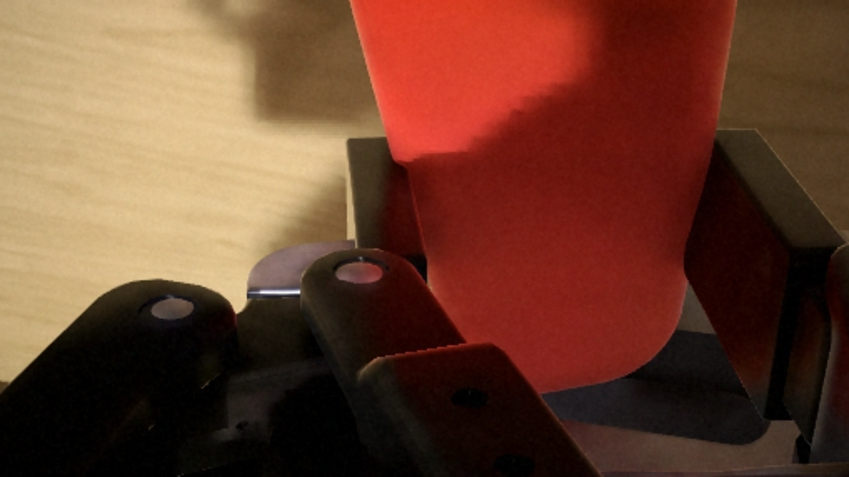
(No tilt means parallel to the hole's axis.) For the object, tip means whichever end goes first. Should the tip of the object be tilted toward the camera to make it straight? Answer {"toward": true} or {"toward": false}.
{"toward": true}

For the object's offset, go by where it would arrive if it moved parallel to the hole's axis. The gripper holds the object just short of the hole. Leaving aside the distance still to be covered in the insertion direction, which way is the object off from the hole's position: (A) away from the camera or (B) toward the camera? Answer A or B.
A

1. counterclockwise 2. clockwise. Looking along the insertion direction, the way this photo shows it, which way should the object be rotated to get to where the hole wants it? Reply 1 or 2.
2

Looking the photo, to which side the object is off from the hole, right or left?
Left

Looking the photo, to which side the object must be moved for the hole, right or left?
Right

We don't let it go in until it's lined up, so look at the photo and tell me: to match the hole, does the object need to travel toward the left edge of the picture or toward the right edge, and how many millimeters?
Toward the right edge, 14.1 mm

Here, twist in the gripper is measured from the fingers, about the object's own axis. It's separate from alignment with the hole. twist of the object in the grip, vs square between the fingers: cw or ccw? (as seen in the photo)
ccw

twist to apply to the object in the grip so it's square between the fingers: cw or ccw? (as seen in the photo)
cw

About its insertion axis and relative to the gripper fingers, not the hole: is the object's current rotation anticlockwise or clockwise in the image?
anticlockwise
